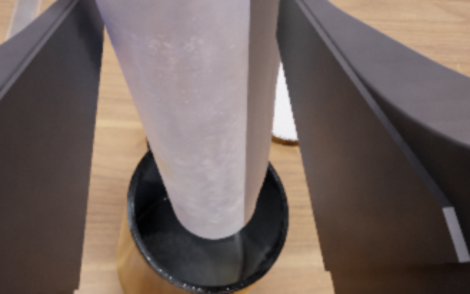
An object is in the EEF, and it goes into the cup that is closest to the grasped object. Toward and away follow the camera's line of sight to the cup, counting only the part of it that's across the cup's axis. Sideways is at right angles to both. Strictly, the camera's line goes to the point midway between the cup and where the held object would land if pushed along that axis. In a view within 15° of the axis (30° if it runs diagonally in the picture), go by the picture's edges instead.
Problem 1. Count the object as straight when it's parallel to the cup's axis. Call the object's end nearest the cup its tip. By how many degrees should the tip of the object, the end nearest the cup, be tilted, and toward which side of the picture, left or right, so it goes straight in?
9° to the left
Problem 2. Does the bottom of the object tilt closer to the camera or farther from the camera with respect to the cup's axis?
farther
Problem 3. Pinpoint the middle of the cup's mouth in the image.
(210, 201)
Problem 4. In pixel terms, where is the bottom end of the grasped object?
(214, 194)
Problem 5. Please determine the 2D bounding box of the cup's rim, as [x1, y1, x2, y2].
[133, 132, 283, 286]
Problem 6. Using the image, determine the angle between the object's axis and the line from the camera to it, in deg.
17
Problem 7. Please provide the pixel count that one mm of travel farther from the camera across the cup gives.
1.7
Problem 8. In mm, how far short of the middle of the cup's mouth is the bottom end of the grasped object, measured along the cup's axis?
10.8 mm
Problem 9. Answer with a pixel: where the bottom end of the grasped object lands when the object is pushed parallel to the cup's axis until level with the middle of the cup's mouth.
(210, 201)
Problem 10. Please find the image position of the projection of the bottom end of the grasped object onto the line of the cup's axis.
(213, 194)
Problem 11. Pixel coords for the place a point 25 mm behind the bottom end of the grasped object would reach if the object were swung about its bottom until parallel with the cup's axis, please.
(223, 175)
